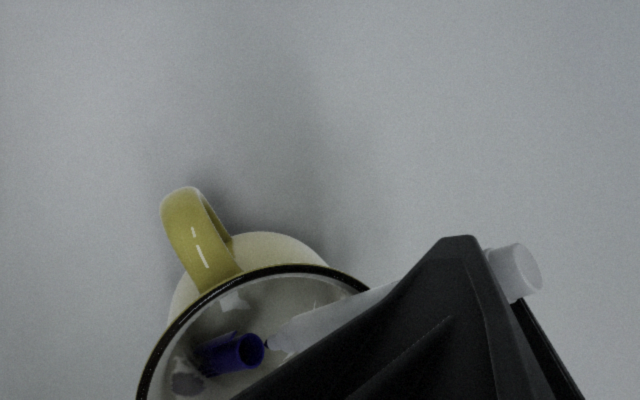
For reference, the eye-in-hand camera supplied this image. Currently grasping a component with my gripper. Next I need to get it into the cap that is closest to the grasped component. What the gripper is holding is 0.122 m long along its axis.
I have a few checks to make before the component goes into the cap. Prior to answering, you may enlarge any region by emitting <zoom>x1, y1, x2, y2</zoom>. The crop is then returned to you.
<zoom>210, 300, 310, 400</zoom>
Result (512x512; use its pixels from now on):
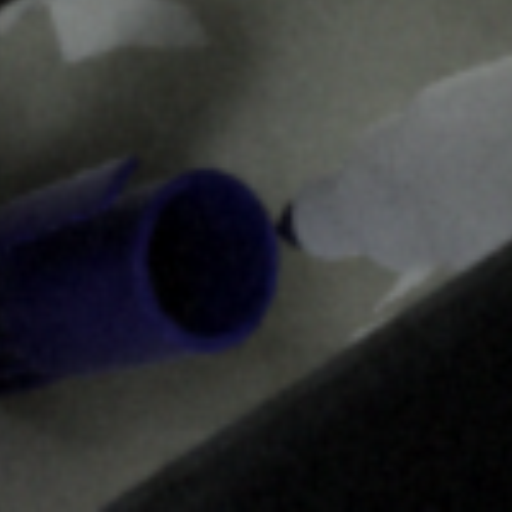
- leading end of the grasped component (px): (282, 229)
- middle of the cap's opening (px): (210, 258)
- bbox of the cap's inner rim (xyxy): [147, 181, 270, 337]
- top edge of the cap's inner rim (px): (196, 183)
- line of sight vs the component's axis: 32.3 degrees
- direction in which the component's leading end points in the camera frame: [-0.63, 0.42, 0.66]
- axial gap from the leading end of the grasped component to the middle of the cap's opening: 5.5 mm
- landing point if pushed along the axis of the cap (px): (247, 239)
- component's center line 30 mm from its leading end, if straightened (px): (502, 168)
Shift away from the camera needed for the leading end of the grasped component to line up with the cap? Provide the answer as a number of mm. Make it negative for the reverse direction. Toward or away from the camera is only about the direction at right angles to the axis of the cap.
-4.3
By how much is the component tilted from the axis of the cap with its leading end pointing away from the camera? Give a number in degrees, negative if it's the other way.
4.6
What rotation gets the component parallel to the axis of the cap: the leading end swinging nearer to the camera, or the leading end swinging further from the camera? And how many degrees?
nearer, 4.6 degrees
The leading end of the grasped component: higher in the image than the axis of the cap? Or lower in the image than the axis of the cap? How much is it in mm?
higher, 0.8 mm
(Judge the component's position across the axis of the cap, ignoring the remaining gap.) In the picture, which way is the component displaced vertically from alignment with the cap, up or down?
Up
